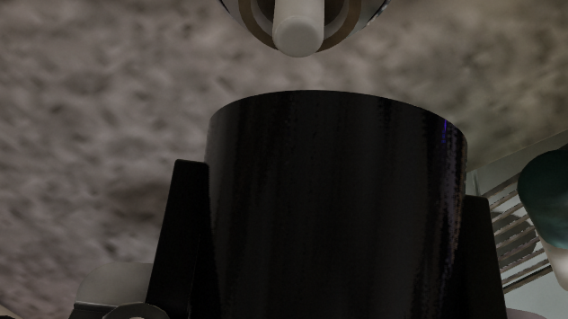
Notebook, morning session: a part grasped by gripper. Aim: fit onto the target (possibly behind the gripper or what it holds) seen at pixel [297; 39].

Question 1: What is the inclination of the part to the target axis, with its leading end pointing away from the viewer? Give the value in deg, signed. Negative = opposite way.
-26
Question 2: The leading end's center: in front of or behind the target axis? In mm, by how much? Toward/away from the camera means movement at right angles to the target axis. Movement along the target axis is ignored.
0.7 mm in front
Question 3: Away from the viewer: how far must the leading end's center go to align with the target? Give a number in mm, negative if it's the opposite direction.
0.7
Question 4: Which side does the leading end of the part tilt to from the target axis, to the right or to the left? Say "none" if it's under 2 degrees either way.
right
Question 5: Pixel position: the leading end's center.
(336, 142)
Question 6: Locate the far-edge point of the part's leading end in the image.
(336, 180)
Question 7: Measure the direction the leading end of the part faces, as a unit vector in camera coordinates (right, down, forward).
[0.09, -0.95, 0.29]
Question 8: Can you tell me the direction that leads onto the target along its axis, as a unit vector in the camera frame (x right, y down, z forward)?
[0.03, -0.73, 0.68]
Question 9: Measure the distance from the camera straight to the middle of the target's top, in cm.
19.4 cm
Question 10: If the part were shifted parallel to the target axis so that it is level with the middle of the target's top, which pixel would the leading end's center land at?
(337, 38)
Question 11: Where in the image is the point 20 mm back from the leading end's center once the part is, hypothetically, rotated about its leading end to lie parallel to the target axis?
(336, 216)
